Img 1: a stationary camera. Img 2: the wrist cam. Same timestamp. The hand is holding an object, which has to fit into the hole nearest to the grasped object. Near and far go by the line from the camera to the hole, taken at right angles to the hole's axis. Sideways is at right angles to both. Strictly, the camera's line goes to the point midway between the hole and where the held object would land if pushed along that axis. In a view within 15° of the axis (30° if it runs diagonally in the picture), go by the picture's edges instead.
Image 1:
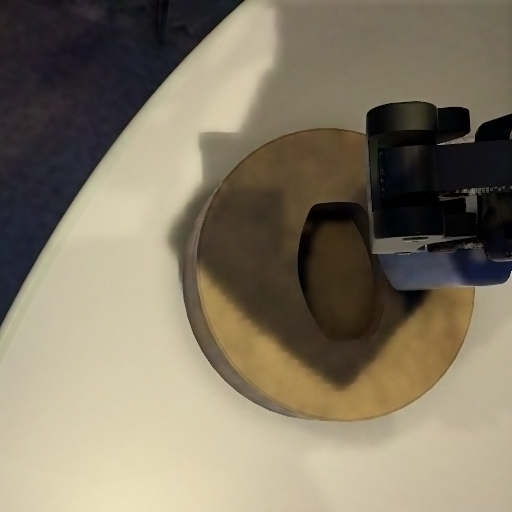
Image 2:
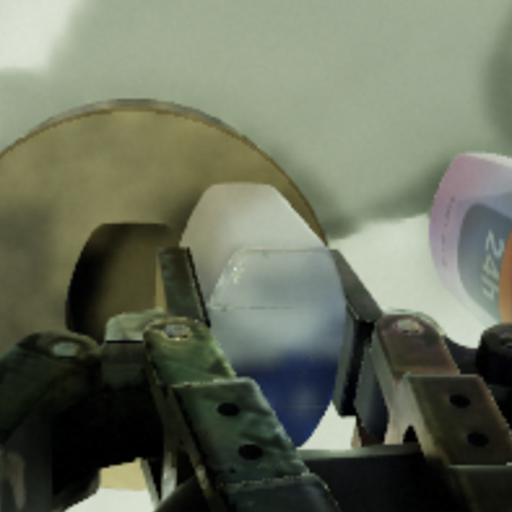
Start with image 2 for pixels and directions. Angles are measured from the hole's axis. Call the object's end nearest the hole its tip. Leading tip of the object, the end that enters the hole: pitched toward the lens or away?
Toward the lens

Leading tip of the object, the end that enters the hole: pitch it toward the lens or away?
Away

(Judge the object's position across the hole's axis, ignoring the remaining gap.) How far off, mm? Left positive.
-26.7 mm

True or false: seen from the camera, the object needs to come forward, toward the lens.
False

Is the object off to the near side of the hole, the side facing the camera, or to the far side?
near

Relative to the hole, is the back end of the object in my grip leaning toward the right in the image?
Yes

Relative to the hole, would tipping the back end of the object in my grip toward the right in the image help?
No

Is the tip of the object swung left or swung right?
It's swung left.
